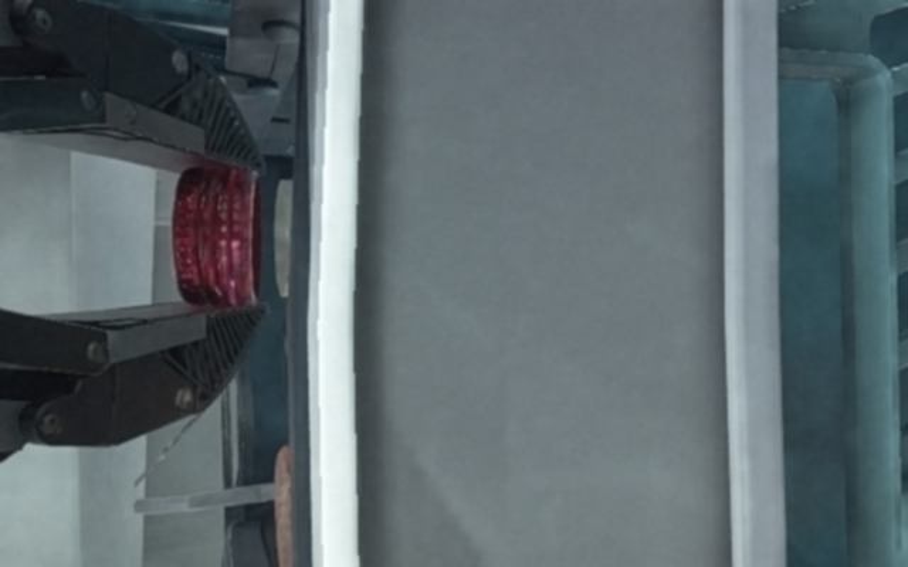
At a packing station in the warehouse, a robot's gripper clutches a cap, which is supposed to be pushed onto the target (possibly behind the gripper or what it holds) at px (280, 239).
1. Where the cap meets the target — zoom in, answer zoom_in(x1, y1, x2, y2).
zoom_in(120, 140, 350, 370)
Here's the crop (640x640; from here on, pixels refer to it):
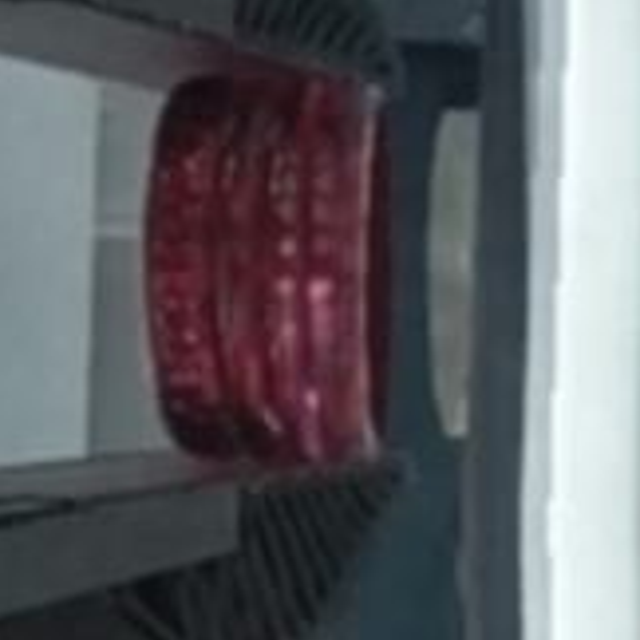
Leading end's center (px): (382, 273)
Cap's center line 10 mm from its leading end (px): (277, 270)
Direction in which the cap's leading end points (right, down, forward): [0.97, 0.01, 0.23]
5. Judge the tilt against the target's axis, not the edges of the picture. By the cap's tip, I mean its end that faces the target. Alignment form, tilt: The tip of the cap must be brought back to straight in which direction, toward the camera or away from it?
The tip must be brought back 9° away from the camera.
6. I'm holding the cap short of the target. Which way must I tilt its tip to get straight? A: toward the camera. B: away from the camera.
B
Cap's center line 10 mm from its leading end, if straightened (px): (276, 272)
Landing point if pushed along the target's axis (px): (446, 273)
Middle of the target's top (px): (445, 275)
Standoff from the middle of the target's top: 6 mm
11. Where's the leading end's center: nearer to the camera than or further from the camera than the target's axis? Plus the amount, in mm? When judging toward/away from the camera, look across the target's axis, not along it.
Unclear from this view: somewhere between 4 mm nearer and 10 mm further. I'd look again from closer, or from another side.
